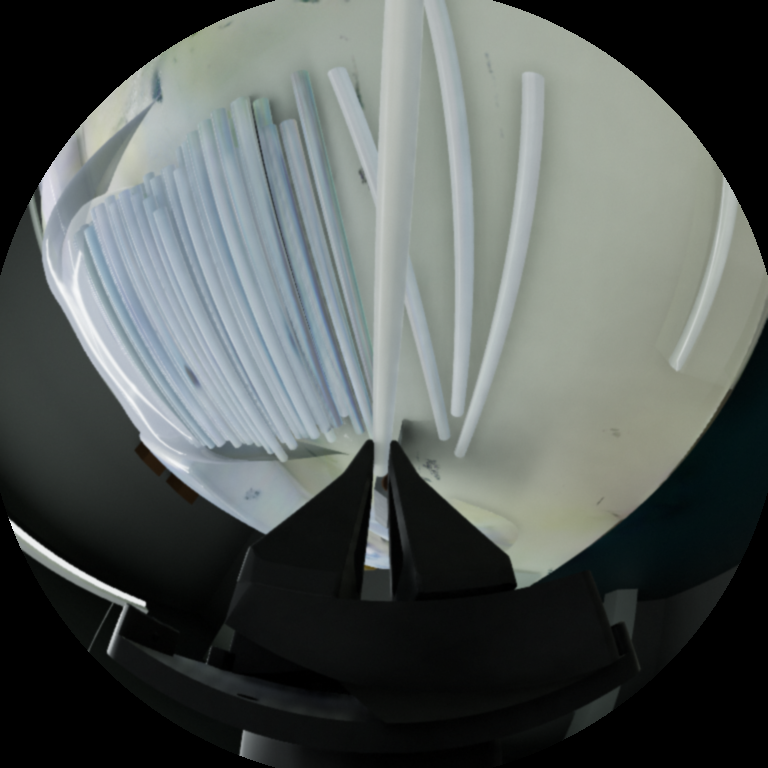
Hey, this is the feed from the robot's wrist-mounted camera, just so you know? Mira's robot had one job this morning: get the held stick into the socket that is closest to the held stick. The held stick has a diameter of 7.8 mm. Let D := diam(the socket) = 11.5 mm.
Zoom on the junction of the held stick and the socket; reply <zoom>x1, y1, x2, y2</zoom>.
<zoom>330, 420, 430, 520</zoom>
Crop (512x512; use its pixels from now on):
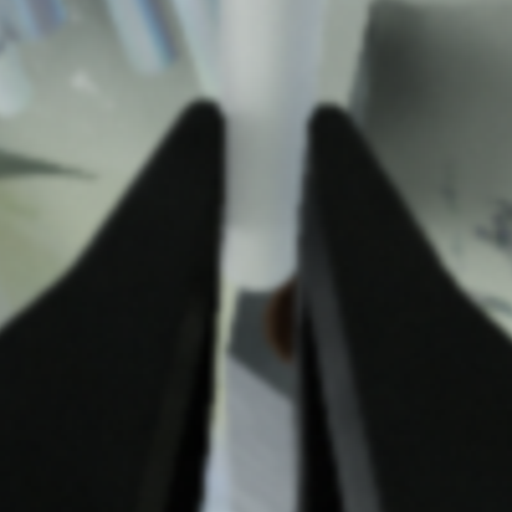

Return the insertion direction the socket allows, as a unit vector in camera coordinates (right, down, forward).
[-0.02, 0.72, 0.70]

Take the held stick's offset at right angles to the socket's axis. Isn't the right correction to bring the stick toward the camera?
No

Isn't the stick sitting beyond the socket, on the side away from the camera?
No

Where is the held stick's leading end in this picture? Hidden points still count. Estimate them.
(258, 256)

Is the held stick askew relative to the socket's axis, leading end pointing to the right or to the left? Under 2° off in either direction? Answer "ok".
ok

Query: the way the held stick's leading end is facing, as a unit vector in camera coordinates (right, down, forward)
[-0.04, 0.71, 0.70]

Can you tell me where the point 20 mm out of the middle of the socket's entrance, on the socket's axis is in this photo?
(329, 238)

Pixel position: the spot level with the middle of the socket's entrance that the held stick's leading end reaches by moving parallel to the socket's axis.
(256, 365)

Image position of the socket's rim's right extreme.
(371, 324)

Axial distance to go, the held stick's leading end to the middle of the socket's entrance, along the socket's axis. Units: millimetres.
26 mm

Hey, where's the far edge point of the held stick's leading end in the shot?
(261, 221)

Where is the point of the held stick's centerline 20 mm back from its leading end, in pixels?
(264, 146)

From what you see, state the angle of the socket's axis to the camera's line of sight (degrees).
25.4°

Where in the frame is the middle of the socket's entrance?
(320, 322)

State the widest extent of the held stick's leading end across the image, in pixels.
81 px

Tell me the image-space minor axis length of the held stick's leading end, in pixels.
70 px
